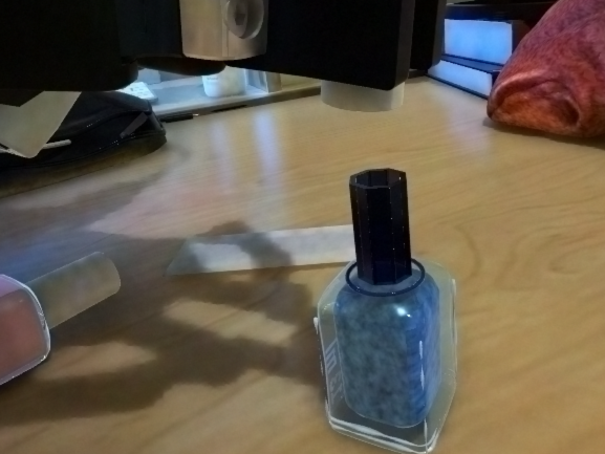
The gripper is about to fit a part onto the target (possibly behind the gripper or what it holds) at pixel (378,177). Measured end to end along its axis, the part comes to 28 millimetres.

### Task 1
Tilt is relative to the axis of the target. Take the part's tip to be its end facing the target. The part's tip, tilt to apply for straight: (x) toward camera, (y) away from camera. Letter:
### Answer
x
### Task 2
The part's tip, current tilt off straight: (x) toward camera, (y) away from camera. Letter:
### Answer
y
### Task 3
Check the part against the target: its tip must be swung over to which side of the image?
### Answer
Right
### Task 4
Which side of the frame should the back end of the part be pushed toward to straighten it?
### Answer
Left
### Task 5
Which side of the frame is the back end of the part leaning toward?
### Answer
Right
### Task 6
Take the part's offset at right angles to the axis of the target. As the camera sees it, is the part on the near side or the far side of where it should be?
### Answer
the far side
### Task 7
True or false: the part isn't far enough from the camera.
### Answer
False
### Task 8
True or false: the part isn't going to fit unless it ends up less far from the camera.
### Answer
True
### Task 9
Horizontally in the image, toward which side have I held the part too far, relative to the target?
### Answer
The left.
